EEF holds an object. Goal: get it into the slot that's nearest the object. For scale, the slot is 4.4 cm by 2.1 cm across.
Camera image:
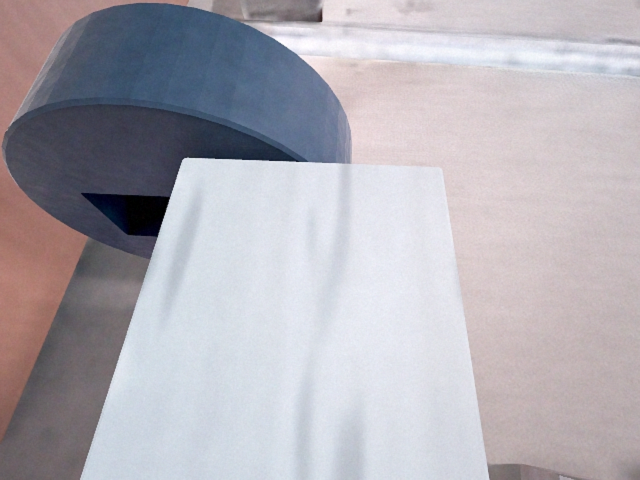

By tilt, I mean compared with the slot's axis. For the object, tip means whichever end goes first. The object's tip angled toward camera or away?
away

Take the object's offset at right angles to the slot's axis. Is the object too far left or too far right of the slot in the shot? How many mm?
Right, 23 mm

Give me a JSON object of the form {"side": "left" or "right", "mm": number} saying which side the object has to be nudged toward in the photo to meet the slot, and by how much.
{"side": "left", "mm": 23}

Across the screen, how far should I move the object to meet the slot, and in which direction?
23 mm to the left

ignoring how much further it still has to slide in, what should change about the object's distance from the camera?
make it farther

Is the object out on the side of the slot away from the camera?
No
